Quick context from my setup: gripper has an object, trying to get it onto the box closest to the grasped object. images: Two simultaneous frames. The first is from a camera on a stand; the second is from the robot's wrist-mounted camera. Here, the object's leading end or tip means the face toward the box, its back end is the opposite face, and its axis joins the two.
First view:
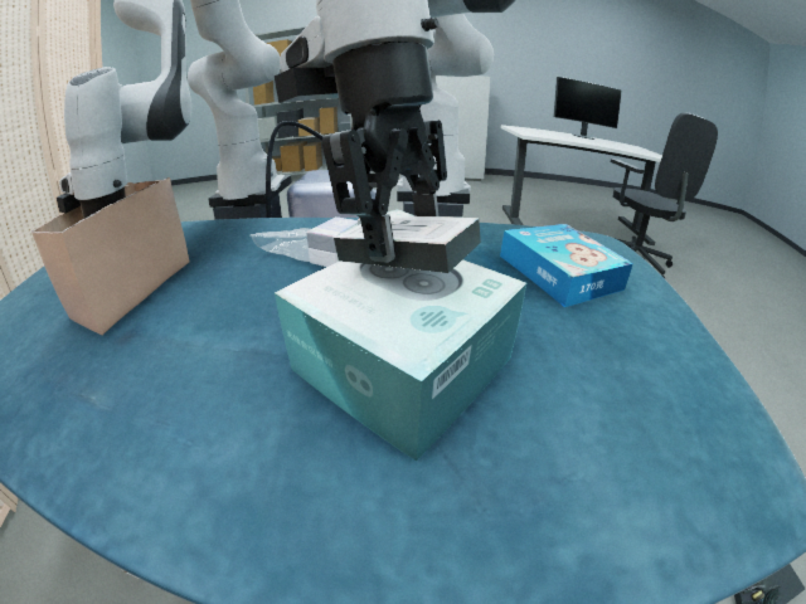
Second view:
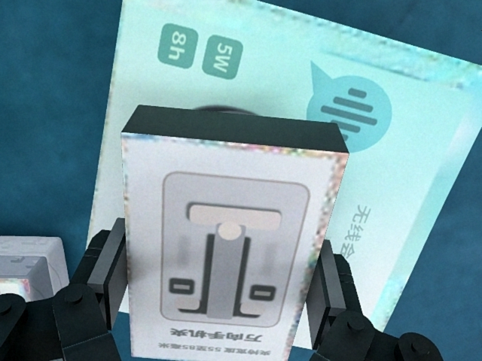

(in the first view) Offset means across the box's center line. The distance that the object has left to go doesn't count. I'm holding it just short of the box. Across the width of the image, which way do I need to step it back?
To the left.

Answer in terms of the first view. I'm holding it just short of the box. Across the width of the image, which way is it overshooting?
To the right.

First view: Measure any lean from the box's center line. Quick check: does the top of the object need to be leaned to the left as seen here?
No.

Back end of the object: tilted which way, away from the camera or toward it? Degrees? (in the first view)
Away from the camera, 6°

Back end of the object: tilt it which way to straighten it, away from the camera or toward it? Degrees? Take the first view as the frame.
Toward the camera, 6°

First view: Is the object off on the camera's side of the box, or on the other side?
the other side

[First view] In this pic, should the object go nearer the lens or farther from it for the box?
Nearer

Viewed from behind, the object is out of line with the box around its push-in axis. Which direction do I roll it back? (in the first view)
Clockwise
